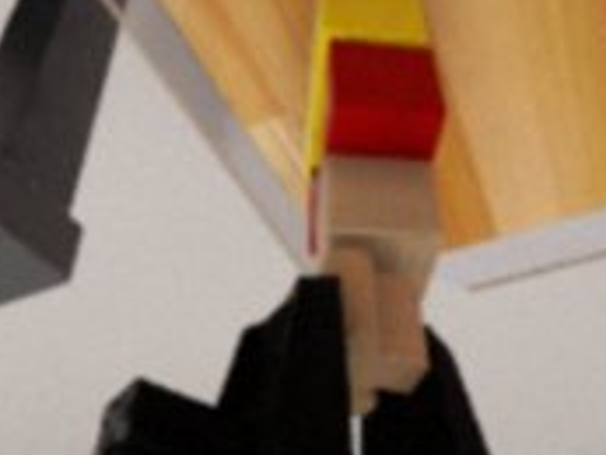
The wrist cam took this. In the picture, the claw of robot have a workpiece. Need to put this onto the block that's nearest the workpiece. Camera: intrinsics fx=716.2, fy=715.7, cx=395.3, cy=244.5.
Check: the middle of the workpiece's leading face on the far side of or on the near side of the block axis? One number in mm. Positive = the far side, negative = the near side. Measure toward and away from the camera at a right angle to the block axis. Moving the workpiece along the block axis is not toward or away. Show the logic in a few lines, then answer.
Leading end at (348, 293), block at (379, 272)
Gap along the axis ≈ 7.9 mm
Pushed straight on, it lands at (347, 268)
Its miss has a component of 6.5 px to the near side
Scale that way ≈ 2.39 px/mm
Offset = 6.5 / 2.39 = 2.7 mm
So: -2.7
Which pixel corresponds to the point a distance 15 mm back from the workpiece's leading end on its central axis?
(350, 341)
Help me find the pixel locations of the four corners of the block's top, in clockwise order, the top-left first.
(328, 233), (446, 238), (422, 306), (317, 303)
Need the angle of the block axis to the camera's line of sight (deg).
52
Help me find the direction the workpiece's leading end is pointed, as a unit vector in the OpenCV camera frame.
[-0.07, -0.69, 0.72]
